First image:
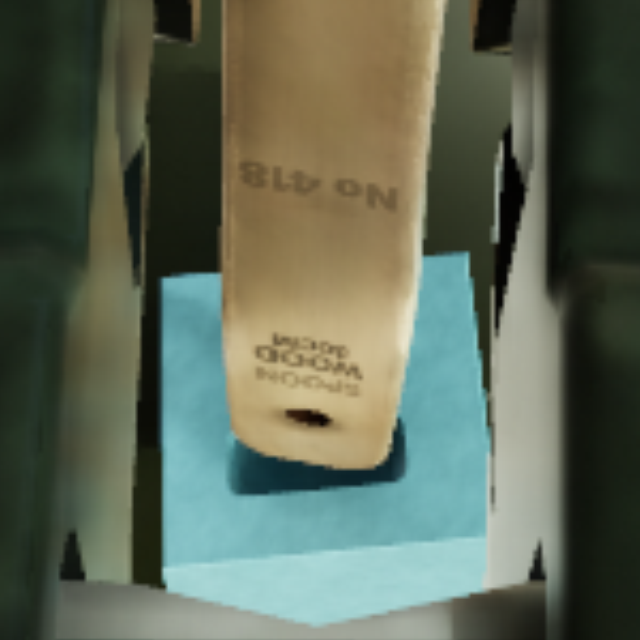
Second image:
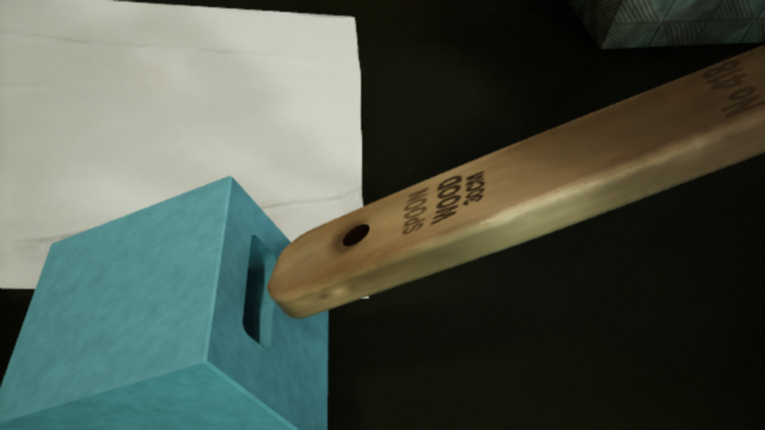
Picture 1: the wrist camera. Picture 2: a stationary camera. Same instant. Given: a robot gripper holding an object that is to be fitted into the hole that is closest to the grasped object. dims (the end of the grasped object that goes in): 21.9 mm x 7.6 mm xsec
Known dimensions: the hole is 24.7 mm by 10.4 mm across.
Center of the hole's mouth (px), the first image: (316,455)
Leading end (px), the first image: (312,440)
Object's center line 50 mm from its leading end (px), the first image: (317,307)
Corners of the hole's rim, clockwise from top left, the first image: (225,428), (402,412), (408,481), (227,498)
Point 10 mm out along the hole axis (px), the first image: (313,423)
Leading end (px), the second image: (278,283)
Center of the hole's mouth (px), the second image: (260,290)
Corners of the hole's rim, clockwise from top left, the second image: (251,230), (276,257), (270,353), (241,329)
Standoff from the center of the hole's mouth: 4 mm
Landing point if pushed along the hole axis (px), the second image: (261,289)
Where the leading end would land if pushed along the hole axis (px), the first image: (313,453)
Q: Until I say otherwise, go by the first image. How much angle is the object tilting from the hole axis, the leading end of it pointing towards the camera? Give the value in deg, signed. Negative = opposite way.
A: -8
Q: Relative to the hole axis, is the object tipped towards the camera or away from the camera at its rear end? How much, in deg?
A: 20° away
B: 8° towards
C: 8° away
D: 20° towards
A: B
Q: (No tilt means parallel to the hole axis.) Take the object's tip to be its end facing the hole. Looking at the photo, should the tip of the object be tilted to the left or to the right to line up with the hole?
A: To the right.
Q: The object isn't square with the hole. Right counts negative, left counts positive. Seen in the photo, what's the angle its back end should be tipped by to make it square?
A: 2°
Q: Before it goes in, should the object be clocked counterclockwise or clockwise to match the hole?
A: counterclockwise
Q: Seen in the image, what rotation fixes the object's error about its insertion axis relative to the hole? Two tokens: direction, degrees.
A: anticlockwise 15
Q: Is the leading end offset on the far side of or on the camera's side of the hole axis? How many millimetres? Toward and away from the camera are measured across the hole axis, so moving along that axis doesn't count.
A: 0 mm
